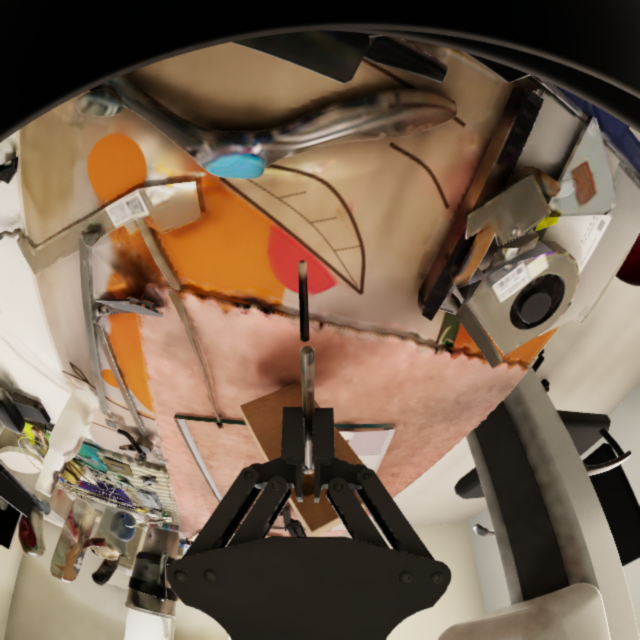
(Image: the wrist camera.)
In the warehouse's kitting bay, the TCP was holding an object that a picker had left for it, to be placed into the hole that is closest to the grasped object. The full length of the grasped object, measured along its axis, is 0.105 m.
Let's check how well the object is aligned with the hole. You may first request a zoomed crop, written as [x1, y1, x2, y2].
[250, 430, 370, 550]
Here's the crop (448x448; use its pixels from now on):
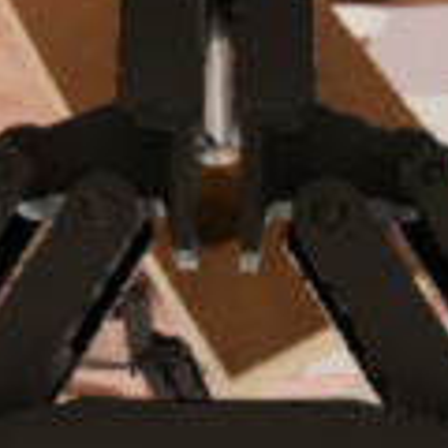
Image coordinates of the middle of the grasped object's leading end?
(219, 138)
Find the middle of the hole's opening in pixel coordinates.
(208, 206)
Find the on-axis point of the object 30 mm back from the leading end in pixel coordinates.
(214, 12)
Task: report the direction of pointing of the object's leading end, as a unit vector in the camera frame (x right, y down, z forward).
[-0.01, 0.81, 0.59]
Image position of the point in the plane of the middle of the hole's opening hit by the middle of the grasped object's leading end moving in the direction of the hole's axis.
(223, 221)
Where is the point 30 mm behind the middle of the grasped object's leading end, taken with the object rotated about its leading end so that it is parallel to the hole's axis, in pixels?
(214, 19)
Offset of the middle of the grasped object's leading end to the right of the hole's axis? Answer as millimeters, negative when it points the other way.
2.2
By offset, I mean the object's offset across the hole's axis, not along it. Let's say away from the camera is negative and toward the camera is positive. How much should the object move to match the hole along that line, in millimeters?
-2.6 mm
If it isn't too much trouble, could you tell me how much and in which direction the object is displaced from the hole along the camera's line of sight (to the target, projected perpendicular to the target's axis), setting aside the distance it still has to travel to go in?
2.6 mm toward the camera
